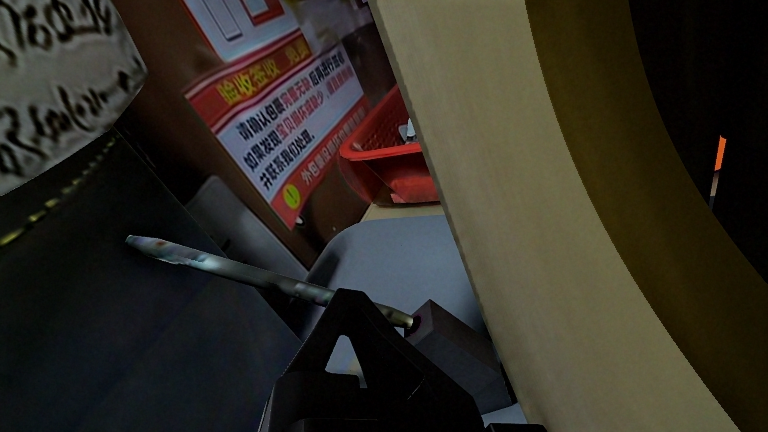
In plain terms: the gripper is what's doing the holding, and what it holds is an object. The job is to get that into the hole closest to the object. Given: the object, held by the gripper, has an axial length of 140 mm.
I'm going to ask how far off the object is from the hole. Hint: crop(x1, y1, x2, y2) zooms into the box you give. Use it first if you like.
crop(360, 270, 460, 370)
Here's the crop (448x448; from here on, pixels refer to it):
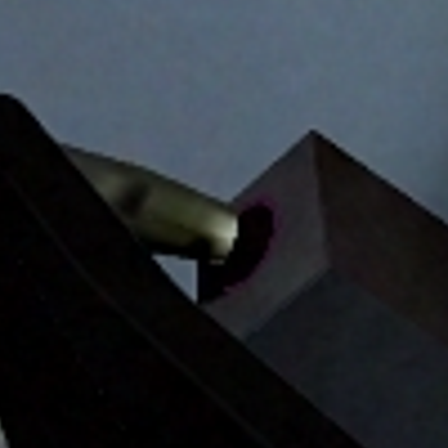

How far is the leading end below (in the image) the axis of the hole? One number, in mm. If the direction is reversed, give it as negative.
0

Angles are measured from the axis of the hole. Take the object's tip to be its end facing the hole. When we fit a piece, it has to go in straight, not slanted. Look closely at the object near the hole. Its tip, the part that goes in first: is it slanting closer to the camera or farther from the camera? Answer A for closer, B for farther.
A

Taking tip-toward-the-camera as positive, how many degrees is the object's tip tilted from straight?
11 degrees

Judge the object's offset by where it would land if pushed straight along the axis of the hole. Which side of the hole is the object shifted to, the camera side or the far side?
The camera side, 3 mm.

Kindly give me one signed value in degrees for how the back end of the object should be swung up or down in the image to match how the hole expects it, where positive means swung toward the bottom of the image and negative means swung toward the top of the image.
-17°

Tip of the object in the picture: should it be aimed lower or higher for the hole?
lower

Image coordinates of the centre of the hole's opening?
x=244, y=244

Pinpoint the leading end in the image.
x=227, y=234

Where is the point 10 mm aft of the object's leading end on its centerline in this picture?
x=145, y=210

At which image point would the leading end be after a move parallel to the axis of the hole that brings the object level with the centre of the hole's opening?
x=254, y=252
